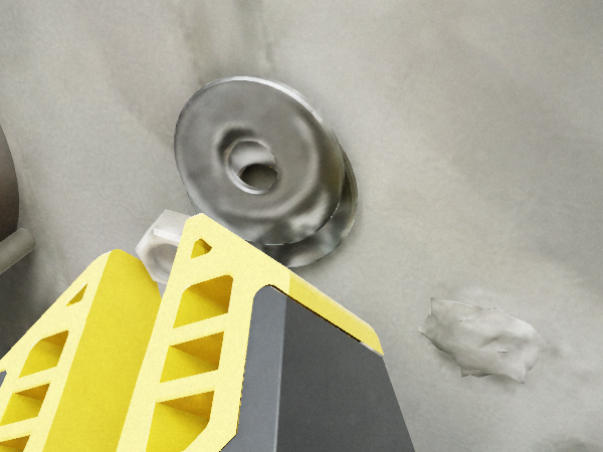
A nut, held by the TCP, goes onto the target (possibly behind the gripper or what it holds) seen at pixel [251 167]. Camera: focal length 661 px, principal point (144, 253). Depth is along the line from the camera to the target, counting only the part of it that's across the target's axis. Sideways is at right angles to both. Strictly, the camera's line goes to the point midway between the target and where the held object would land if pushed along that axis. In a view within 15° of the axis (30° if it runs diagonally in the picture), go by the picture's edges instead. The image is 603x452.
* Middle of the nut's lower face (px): (183, 241)
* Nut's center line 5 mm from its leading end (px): (175, 255)
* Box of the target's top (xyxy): [173, 77, 341, 246]
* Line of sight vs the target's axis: 38°
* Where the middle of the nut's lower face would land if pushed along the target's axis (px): (237, 187)
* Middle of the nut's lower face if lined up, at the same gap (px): (197, 220)
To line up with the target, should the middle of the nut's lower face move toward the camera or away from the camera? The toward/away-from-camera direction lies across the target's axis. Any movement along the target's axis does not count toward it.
Toward
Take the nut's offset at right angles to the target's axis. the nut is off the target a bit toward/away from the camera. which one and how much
away, 7.2 mm
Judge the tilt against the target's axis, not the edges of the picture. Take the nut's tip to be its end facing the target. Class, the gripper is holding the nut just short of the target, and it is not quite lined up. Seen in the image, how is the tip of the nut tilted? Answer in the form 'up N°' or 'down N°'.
up 10°
